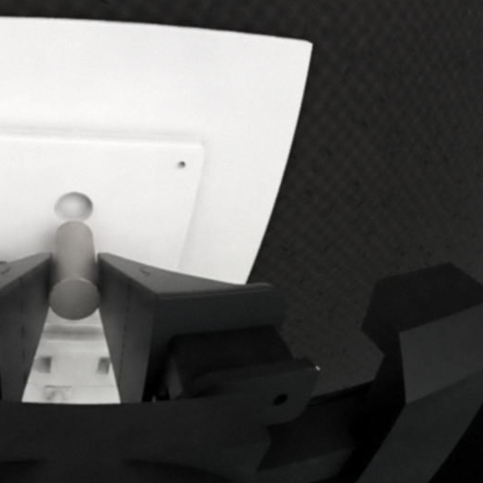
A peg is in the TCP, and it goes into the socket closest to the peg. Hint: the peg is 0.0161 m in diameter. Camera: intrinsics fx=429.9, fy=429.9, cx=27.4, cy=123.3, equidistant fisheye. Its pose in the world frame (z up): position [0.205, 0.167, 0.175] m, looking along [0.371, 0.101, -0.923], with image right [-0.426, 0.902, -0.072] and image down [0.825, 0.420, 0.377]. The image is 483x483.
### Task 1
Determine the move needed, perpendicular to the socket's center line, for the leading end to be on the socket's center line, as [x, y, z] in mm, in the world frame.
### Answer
[-3.1, -1.4, 0.0]
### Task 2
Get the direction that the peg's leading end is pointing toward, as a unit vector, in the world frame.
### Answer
[0.20, 0.12, -0.97]
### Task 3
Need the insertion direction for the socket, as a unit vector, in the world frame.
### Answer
[0.00, 0.00, -1.00]
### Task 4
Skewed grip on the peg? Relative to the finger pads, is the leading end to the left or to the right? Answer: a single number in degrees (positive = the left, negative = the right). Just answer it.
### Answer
1
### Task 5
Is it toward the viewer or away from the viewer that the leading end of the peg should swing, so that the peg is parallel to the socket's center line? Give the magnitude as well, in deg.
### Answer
14° toward
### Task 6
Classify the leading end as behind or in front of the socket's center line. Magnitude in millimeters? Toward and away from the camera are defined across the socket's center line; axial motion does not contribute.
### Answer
3.3 mm behind
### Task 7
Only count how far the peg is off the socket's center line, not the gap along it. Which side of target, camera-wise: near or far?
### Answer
Far.
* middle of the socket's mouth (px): (73, 208)
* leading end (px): (73, 238)
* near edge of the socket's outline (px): (73, 192)
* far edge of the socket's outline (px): (74, 224)
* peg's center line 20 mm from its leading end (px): (74, 259)
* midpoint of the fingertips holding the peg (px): (78, 262)
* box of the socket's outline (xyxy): [54, 192, 92, 224]
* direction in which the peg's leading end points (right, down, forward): [0.09, -0.15, 0.98]
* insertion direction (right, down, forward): [0.07, -0.38, 0.92]
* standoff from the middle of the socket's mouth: 17.1 mm
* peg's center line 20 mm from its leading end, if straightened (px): (74, 269)
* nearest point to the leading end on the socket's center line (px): (74, 231)
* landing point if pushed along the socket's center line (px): (73, 214)
